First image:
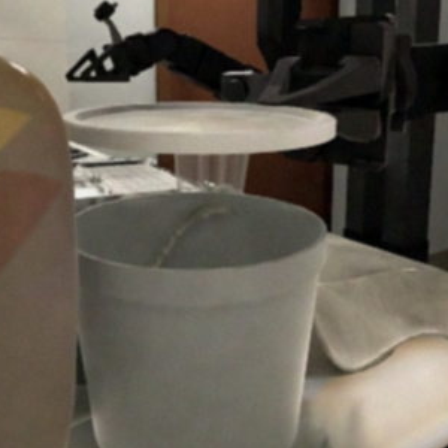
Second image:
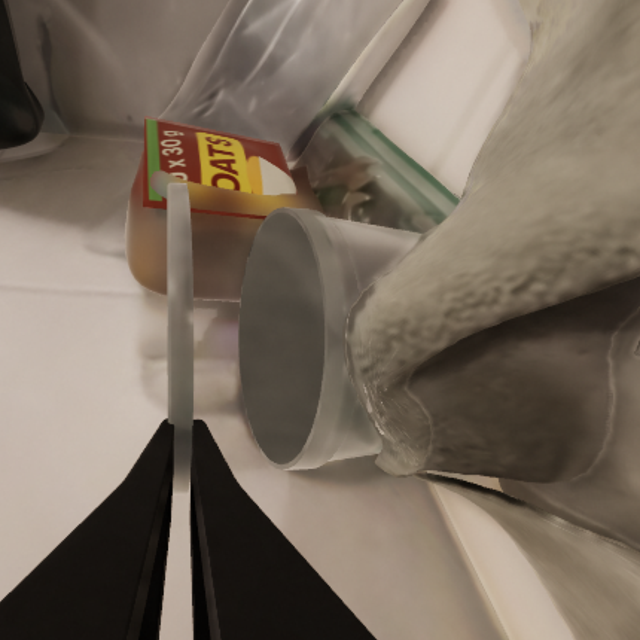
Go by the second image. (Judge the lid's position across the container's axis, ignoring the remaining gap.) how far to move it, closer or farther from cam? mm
farther, 10.6 mm
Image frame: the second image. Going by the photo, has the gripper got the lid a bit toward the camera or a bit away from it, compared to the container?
A bit toward the camera, 10.6 mm.
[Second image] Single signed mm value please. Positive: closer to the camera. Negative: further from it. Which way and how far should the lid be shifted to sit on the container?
-10.6
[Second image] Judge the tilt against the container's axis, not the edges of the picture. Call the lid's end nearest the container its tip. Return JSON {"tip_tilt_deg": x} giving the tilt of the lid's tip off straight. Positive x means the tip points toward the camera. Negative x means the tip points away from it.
{"tip_tilt_deg": 3}
